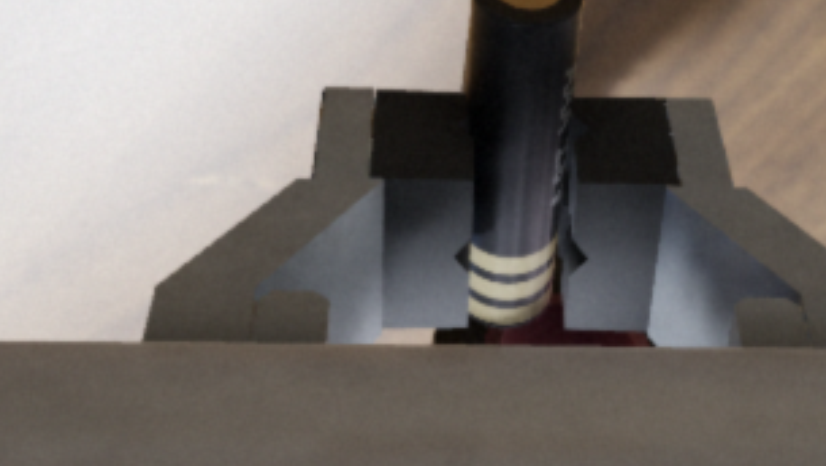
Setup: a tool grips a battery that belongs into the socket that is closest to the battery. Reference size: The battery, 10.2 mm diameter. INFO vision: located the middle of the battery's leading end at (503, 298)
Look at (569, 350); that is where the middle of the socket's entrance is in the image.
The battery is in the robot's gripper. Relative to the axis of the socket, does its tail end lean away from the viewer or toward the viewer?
Toward
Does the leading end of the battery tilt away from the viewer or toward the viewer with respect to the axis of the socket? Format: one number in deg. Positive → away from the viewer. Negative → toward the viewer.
10
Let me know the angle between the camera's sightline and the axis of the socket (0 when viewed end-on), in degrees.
48
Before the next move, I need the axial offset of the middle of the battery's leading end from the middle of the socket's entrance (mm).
2.8
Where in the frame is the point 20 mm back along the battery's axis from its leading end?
(513, 172)
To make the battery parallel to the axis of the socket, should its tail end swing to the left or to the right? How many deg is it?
2° right
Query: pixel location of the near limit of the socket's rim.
(562, 398)
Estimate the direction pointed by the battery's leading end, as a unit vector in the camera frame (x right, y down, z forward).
[-0.11, 0.71, 0.69]
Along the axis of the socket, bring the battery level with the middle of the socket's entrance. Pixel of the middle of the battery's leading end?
(500, 317)
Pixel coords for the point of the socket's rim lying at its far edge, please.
(575, 305)
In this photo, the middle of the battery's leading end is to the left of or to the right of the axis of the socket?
Left
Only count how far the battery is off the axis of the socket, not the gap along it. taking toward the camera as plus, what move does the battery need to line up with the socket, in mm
+3.4 mm
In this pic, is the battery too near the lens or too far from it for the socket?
Too far
